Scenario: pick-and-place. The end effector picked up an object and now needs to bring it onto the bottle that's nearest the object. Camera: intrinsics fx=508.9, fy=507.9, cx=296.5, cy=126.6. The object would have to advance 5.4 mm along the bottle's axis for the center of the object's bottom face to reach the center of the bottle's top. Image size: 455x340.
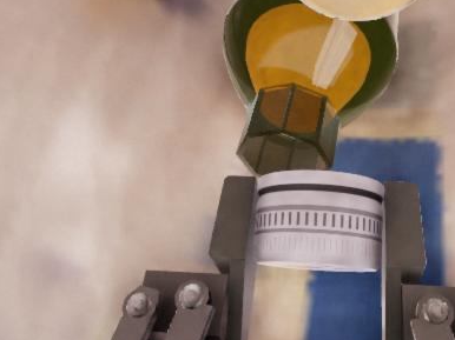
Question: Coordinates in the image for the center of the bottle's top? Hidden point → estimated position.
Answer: (283, 160)
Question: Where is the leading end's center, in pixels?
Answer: (320, 185)
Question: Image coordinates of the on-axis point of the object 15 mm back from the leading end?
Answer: (317, 251)
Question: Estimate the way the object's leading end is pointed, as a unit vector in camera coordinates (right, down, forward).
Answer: [0.06, -0.95, 0.32]
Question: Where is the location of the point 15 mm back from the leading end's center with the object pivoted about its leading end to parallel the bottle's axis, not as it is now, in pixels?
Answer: (310, 243)
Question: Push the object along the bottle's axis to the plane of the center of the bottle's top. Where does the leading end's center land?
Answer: (323, 166)
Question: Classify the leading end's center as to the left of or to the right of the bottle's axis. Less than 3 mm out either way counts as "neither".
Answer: Right
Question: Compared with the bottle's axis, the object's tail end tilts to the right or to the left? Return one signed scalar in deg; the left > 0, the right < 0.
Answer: -8
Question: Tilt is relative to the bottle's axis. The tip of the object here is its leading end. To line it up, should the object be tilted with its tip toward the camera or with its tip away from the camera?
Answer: Tilt it 20° with its tip away from the camera.
